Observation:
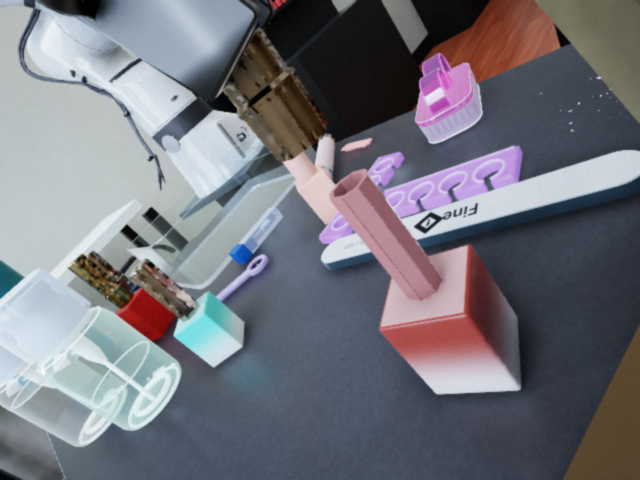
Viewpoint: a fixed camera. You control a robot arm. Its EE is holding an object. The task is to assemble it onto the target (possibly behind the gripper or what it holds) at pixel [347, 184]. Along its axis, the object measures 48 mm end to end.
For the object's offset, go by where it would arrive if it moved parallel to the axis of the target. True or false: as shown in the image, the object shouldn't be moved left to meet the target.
True
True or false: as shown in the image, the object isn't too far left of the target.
False
